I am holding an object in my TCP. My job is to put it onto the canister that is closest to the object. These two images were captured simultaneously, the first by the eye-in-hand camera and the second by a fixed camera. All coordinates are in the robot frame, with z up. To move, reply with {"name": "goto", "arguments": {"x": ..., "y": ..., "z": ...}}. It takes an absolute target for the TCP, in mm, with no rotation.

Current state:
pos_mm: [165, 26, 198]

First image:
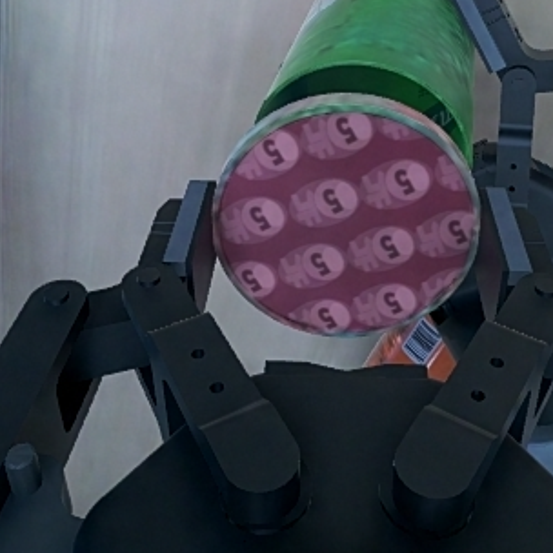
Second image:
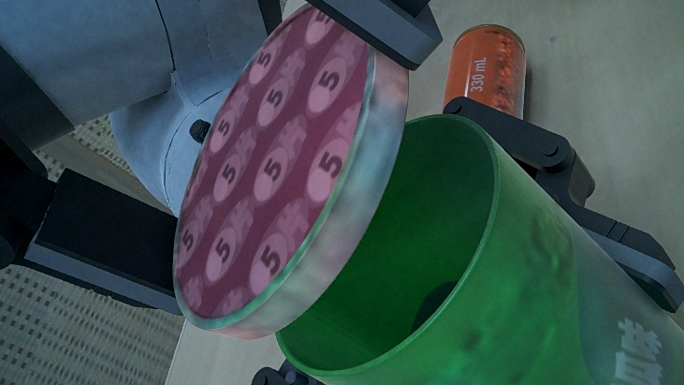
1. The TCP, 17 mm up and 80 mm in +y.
{"name": "goto", "arguments": {"x": 165, "y": 106, "z": 215}}
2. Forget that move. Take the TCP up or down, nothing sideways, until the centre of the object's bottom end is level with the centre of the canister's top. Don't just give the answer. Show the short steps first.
Now at [165, 26, 198]
Move by [0, 0, -25]
x: 165 + 0 = 165
y: 26 + 0 = 26
z: 198 - 25 = 173
=> {"name": "goto", "arguments": {"x": 165, "y": 26, "z": 173}}
